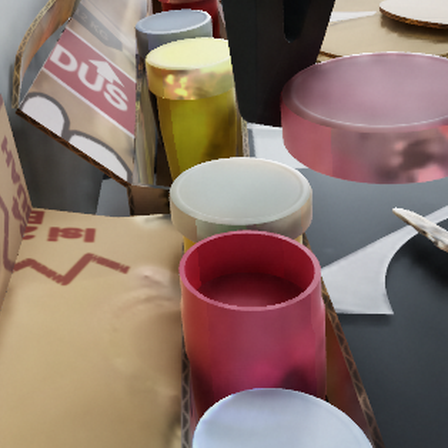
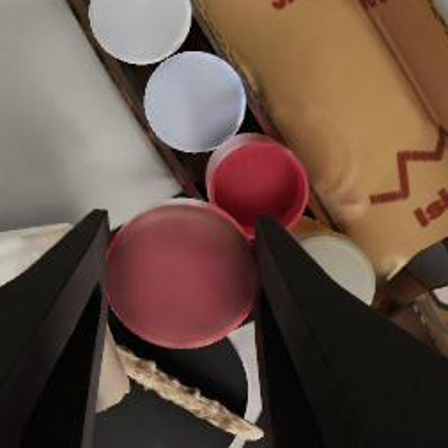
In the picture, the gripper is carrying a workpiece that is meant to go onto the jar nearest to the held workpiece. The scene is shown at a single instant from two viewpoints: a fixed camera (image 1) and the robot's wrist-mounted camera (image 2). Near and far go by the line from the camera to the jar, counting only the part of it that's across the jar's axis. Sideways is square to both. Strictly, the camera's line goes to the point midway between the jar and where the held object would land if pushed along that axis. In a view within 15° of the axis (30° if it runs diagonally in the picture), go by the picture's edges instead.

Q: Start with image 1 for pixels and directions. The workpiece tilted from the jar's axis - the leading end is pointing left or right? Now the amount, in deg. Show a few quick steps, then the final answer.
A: Leading end at x=381, y=136
10 mm back along its center line: x=381, y=81
If it were straight, that would be at x=382, y=80
The difference has a component of 0.9 px left
At about 7.06 px/mm, that's 0.9 / 7.06 = 0.1 mm
Its back end leans asin(0.1 / 10) = 1° that way, so its leading end points right
Answer: 1° right
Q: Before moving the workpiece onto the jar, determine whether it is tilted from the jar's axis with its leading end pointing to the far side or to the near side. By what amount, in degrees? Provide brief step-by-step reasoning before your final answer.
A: Leading end at x=381, y=136
10 mm back along its center line: x=381, y=81
If it were straight, that would be at x=382, y=80
The difference has a component of 1.0 px to the near side
At about 2.47 px/mm, that's 1.0 / 2.47 = 0.4 mm
Its back end leans asin(0.4 / 10) = 2° that way, so its leading end points to the far side
Answer: 2° to the far side
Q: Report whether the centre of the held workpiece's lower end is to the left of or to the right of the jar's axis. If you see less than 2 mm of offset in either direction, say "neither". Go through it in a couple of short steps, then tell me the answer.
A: Leading end at x=381, y=136, jar at x=247, y=267
Gap along the axis ≈ 25.1 mm
Pushed straight on, it lands at x=380, y=262
Its miss has a component of 132.9 px right
Scale that way ≈ 5.98 px/mm
Offset = 132.9 / 5.98 = 22.2 mm
Answer: right
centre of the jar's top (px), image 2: x=259, y=191
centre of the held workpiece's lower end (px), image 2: x=181, y=268
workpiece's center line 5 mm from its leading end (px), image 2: x=181, y=274
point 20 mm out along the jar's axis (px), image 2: x=270, y=206
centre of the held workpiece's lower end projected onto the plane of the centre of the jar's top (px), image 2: x=183, y=239
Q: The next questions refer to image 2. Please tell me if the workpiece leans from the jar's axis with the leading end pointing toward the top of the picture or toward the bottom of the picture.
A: down
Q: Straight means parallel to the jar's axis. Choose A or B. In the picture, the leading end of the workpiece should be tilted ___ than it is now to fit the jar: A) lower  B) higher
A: B
